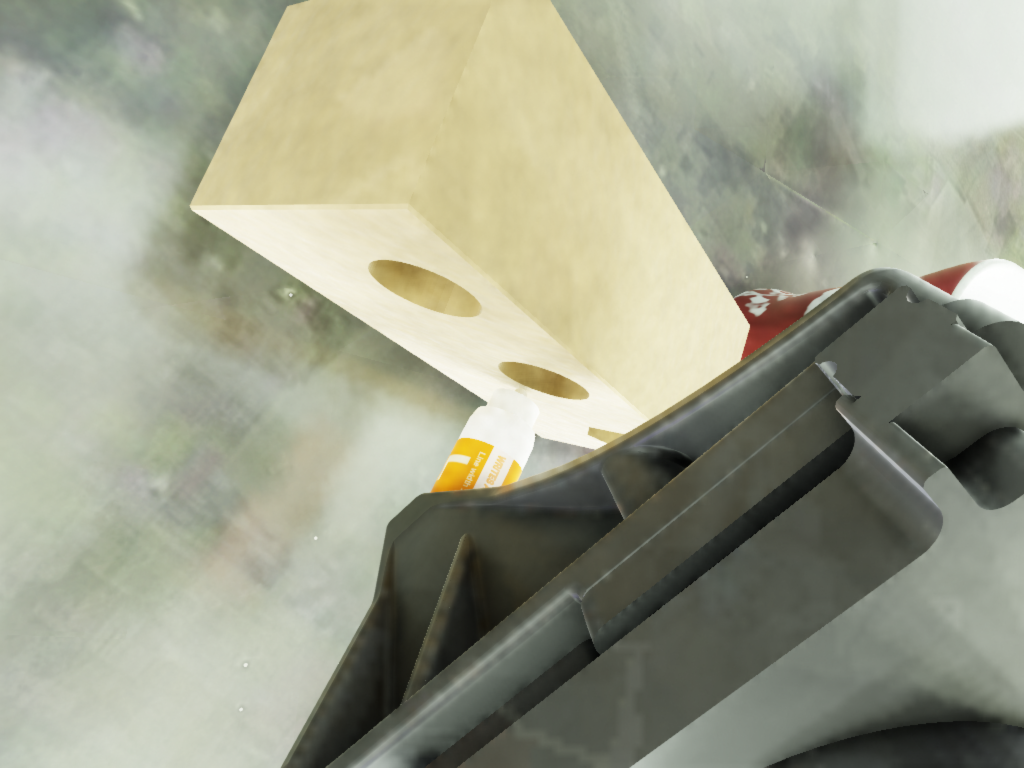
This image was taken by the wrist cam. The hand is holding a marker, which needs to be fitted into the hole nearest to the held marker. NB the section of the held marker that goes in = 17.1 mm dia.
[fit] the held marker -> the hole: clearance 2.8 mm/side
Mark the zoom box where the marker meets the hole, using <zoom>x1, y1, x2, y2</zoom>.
<zoom>410, 340, 620, 550</zoom>
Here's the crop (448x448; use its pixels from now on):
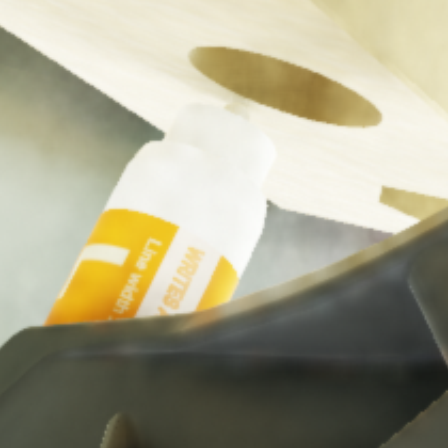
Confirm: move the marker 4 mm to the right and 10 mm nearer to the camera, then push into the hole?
Not yet. Tilt the marker's tail end 6° to the right and 12° further from the camera, pivoting on its leading end. Then make that move, and push it straight in.
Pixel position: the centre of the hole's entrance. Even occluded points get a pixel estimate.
[284, 88]
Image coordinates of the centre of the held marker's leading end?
[240, 105]
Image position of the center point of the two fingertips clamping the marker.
[55, 401]
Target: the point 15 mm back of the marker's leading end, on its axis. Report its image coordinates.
[187, 213]
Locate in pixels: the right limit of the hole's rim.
[381, 122]
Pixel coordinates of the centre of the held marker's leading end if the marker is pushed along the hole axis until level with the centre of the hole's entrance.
[244, 95]
